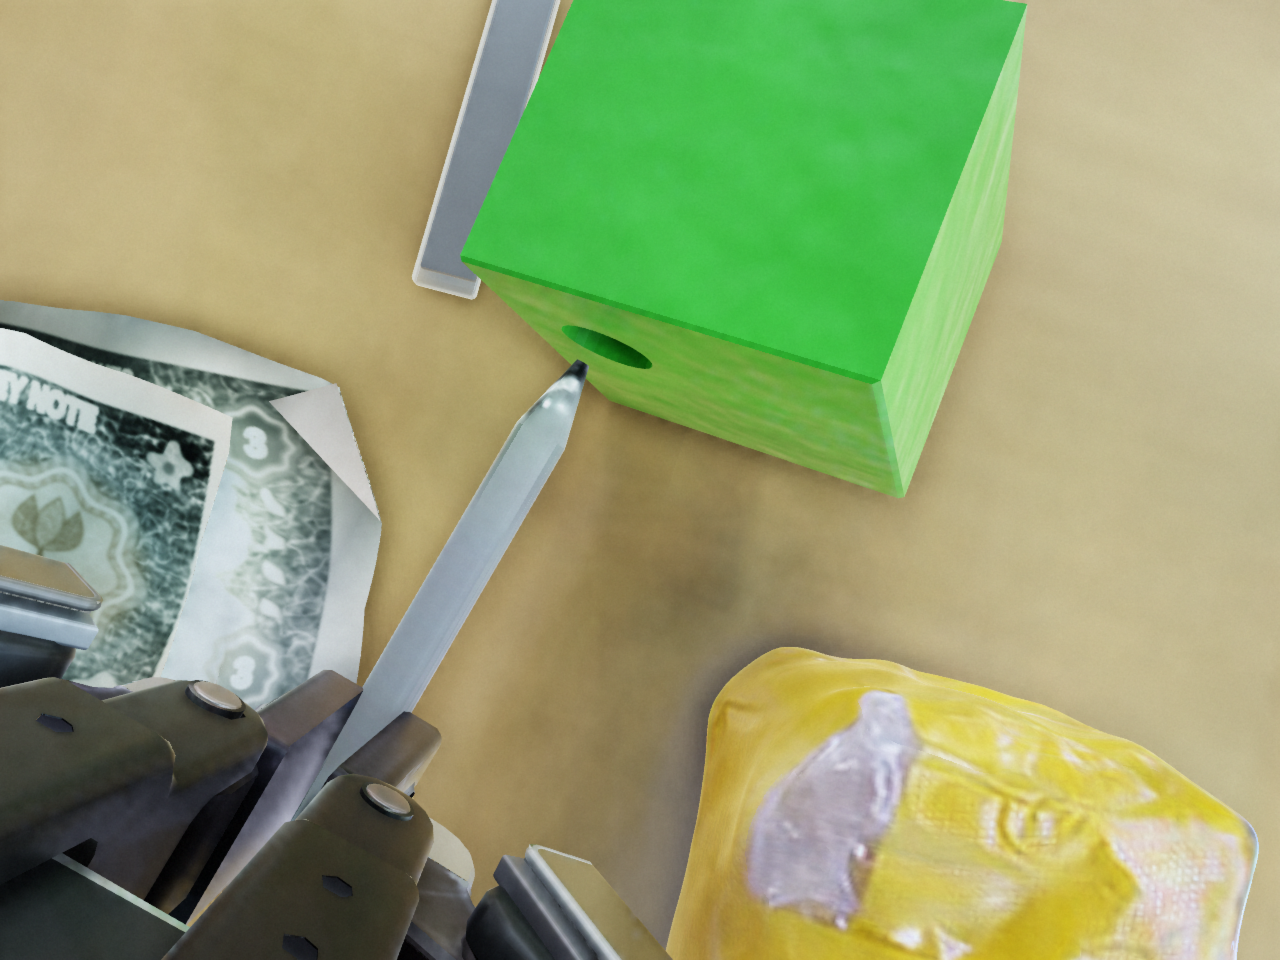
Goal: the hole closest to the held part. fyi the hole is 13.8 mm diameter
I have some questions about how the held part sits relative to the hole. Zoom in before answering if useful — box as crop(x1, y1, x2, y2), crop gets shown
crop(370, 270, 700, 600)
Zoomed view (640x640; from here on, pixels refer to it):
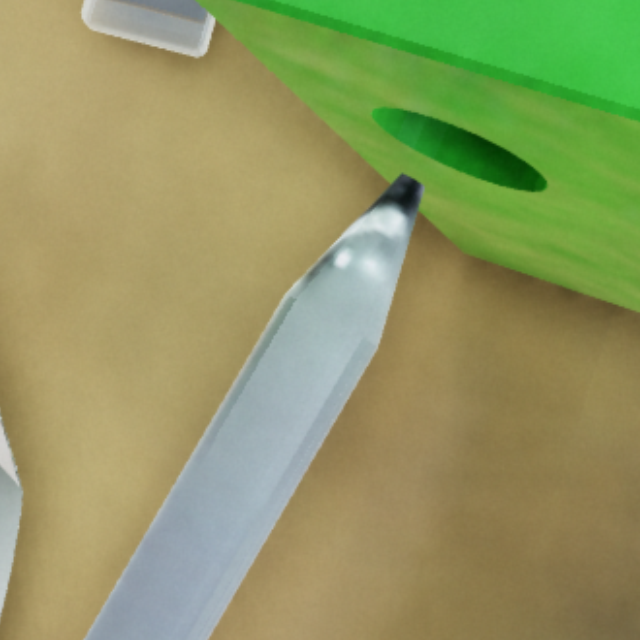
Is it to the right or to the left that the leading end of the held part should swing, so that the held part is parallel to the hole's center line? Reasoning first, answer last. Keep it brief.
Leading end at (413, 179)
30 mm back along its center line: (210, 535)
If it were straight, that would be at (252, 558)
The difference has a component of 48.5 px to the left
At about 13.88 px/mm, that's 48.5 / 13.88 = 3.5 mm
Its tail end leans asin(3.5 / 30) = 7° that way, so its leading end points to the right
Final answer: Left
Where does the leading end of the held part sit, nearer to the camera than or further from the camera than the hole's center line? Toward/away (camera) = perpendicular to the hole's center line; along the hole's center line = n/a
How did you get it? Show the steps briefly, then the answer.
Leading end at (413, 179), hole at (459, 150)
Gap along the axis ≈ 2.8 mm
Pushed straight in, it lands at (427, 145)
Its miss has a component of 8.2 px further from the camera
Scale that way ≈ 2.9 px/mm
Offset = 8.2 / 2.9 = 2.8 mm
Final answer: Further
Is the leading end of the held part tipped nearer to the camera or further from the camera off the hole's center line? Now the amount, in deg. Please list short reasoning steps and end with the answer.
If it were straight, the held part would be seen about 79° from end-on
It's seen about 84° from end-on
Its tail end leans 84 - 79 = 5° further from the camera, so its leading end points nearer to the camera
Final answer: 5° nearer
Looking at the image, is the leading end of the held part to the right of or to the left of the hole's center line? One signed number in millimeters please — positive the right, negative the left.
-2.3
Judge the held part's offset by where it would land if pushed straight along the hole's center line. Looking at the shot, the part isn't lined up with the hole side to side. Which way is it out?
Left
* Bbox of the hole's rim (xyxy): [371, 107, 547, 191]
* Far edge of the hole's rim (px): (451, 168)
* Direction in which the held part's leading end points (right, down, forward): [0.49, -0.87, 0.03]
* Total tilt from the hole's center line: 8°
